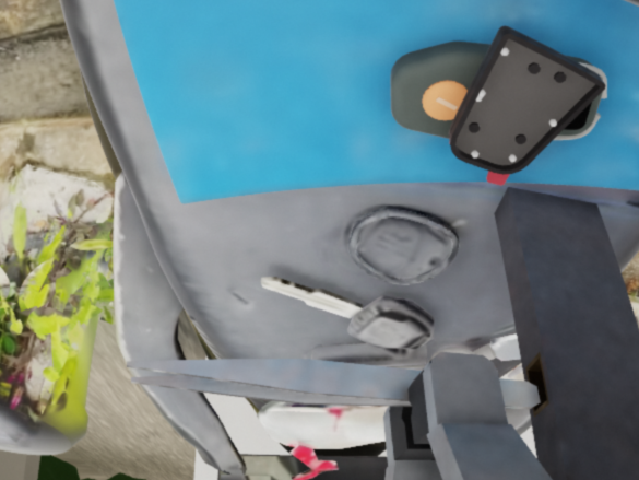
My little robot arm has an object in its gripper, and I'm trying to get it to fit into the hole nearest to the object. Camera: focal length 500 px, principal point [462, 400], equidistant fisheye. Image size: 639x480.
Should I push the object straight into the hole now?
Not yet. Tilt the object's back end 10.1 degrees away from the camera, pivoting on its leading end. Shift the object 3.3 mm up in the image and 5.0 mm away from the camera. Then guide it straight in.

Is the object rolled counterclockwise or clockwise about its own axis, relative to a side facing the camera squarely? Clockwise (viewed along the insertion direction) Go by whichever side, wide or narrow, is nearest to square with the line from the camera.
Counterclockwise
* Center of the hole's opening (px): [537, 384]
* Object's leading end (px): [536, 395]
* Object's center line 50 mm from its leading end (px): [370, 385]
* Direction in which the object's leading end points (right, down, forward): [0.88, 0.05, 0.47]
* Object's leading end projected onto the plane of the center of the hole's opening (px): [544, 396]
